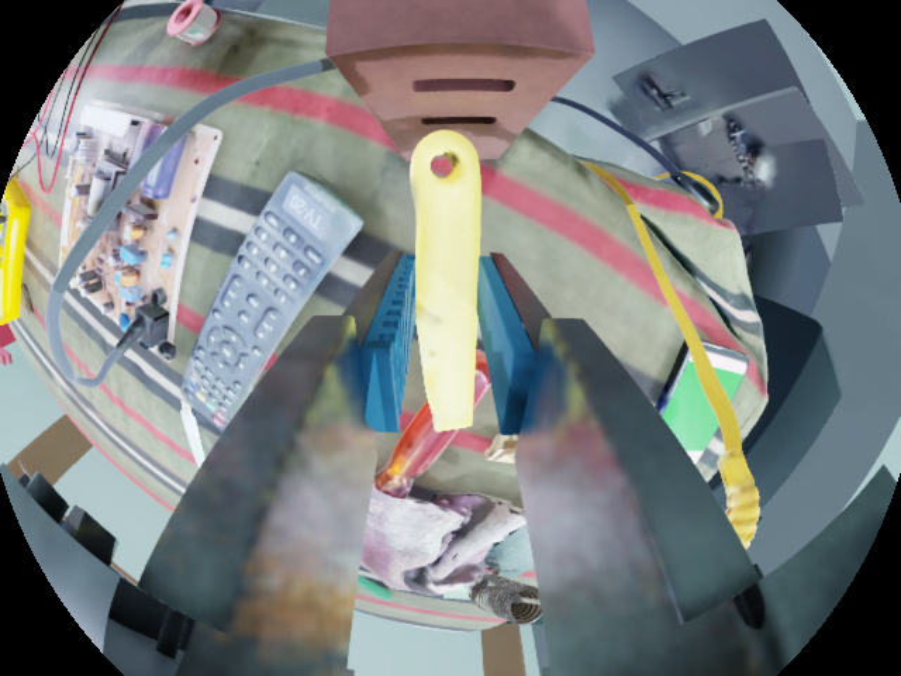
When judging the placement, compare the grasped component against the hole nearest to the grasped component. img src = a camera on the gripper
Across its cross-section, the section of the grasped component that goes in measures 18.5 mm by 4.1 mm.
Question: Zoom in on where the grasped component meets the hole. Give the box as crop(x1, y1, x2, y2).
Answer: crop(320, 0, 700, 380)
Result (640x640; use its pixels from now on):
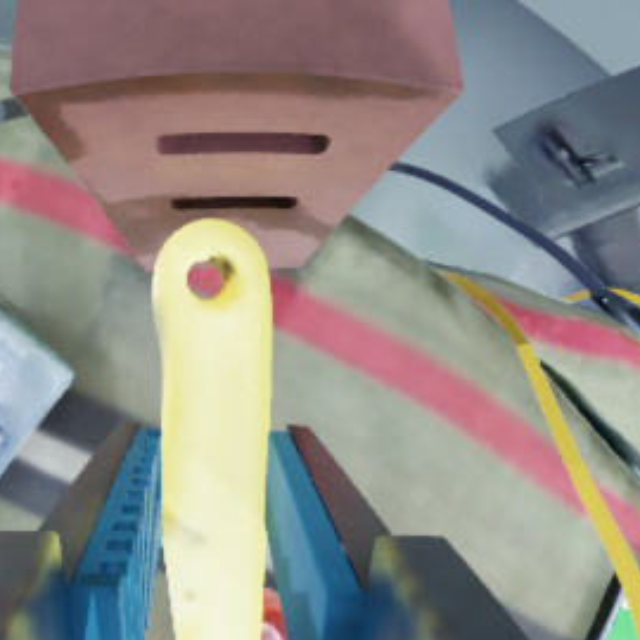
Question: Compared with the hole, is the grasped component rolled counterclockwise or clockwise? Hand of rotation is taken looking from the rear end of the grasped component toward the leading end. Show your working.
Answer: Across its leading end, its midline runs from (183, 218) to (241, 222)
Matched to the hole, that would run from (181, 221) to (243, 220)
So it's rolled about 22° clockwise
Answer: Clockwise
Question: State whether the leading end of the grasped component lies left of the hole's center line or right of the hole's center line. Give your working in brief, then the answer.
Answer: Leading end at (212, 220), hole at (234, 202)
Gap along the axis ≈ 5.5 mm
Pushed straight in, it lands at (211, 188)
Its miss has a component of 22.6 px left
Scale that way ≈ 6.25 px/mm
Offset = 22.6 / 6.25 = 3.6 mm
Answer: Left
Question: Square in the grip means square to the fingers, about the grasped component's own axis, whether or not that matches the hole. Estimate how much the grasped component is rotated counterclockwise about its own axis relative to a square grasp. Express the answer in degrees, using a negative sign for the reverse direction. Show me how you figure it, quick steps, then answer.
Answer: Across its leading end, its midline runs from (183, 218) to (241, 222)
Square in the fingers, that would run from (181, 221) to (243, 220)
So it's rolled about 21° clockwise
Answer: -21
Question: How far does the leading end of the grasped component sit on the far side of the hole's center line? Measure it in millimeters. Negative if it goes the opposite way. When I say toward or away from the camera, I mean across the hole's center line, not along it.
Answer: -8.1
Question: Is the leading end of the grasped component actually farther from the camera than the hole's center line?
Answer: No
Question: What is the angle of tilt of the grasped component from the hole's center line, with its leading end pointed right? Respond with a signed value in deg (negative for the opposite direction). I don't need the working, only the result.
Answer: 1
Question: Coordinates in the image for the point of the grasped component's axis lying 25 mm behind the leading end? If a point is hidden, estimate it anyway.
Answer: (215, 375)
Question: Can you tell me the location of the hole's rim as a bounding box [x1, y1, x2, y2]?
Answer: [170, 196, 299, 209]
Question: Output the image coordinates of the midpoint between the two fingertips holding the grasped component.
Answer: (212, 474)
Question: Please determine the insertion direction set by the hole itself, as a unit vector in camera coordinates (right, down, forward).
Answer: [-0.03, -0.93, -0.35]
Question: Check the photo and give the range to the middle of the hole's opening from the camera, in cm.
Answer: 9.8 cm
